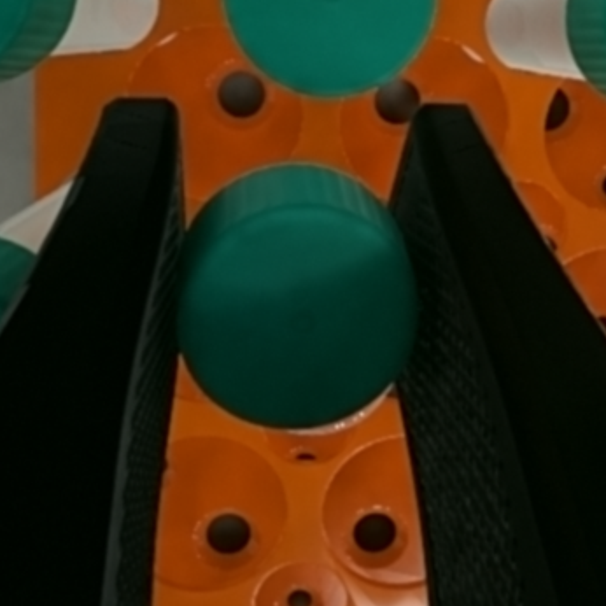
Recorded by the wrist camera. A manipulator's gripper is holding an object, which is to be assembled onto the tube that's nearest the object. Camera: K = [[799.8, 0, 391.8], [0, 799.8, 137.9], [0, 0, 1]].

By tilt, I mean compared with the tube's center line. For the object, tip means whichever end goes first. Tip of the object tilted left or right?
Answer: Left
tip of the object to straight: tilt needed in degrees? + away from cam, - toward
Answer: +4°
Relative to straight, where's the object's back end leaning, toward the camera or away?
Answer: It's leaning away from the camera.
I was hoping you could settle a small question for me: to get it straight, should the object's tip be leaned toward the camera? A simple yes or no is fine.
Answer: No
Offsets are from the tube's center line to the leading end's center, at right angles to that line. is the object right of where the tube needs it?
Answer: no
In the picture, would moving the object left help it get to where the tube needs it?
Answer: No
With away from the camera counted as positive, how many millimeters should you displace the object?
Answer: 8.7 mm
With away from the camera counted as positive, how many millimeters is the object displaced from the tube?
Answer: -8.7 mm
